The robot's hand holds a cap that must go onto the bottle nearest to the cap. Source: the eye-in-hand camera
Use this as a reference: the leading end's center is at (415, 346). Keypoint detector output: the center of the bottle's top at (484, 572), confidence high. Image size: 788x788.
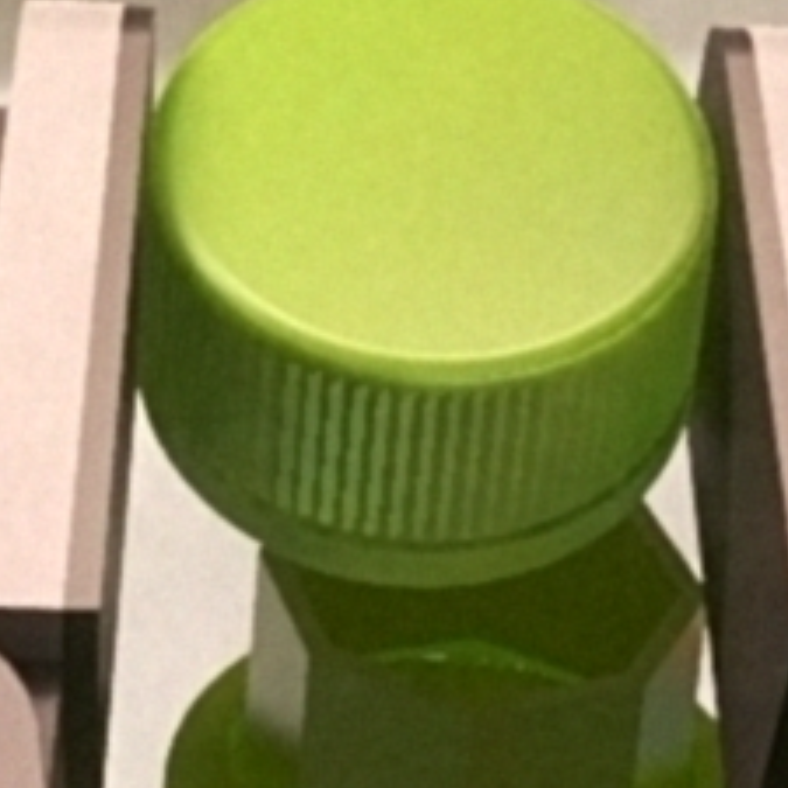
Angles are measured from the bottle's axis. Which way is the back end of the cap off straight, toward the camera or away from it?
Toward the camera, by 21°.
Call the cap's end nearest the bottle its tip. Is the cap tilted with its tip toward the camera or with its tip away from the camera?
It's tilted 21° with its tip away from the camera.
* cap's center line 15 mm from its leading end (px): (433, 157)
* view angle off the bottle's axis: 56 degrees
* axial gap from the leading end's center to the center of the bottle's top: 13.3 mm
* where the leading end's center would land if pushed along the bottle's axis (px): (396, 559)
